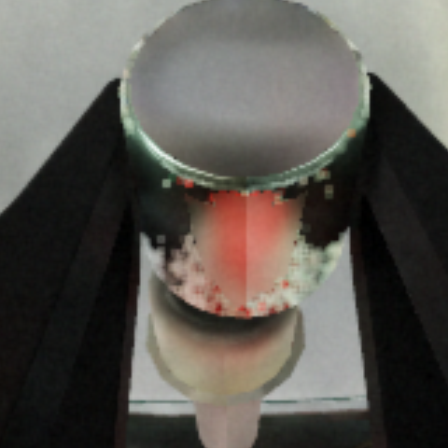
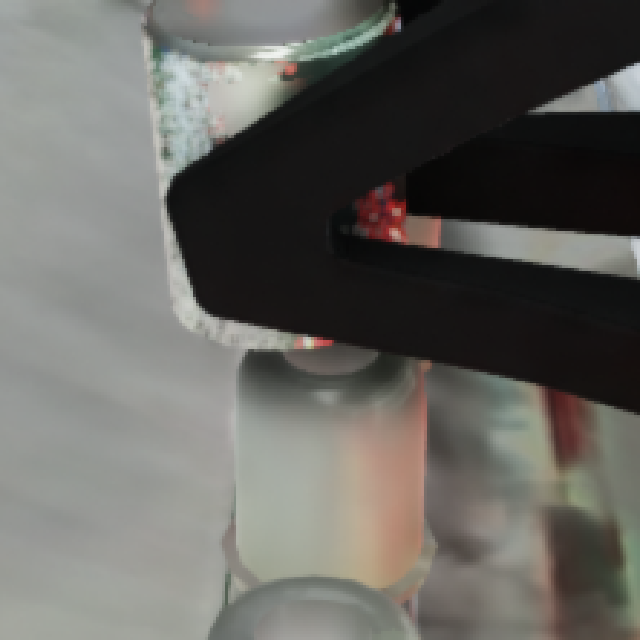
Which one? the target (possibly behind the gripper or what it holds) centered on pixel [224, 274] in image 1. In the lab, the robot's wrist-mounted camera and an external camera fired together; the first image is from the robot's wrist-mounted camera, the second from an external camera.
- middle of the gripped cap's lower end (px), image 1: [244, 227]
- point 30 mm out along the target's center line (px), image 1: [222, 174]
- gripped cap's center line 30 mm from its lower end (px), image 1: [244, 92]
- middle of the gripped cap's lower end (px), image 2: [289, 289]
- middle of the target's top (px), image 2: [331, 344]
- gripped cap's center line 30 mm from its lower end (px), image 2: [270, 23]
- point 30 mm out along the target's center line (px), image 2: [338, 81]
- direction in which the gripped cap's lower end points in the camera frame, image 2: [0.08, 0.83, 0.55]
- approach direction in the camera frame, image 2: [0.00, 0.84, 0.54]
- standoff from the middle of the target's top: 5 mm
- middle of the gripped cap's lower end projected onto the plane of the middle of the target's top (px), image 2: [288, 331]
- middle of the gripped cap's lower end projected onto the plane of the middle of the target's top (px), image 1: [243, 242]

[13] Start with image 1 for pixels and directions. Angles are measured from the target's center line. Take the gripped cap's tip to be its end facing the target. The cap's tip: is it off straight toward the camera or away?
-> Toward, by 4.4°.

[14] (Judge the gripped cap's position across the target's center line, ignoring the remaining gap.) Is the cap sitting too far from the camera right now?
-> Yes

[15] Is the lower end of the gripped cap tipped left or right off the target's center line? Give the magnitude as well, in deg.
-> right, 0.6°

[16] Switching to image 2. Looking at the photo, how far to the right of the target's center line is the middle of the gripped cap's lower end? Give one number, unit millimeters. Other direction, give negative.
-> -5

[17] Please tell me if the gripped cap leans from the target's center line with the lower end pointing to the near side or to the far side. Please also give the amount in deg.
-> far side, 0.4°
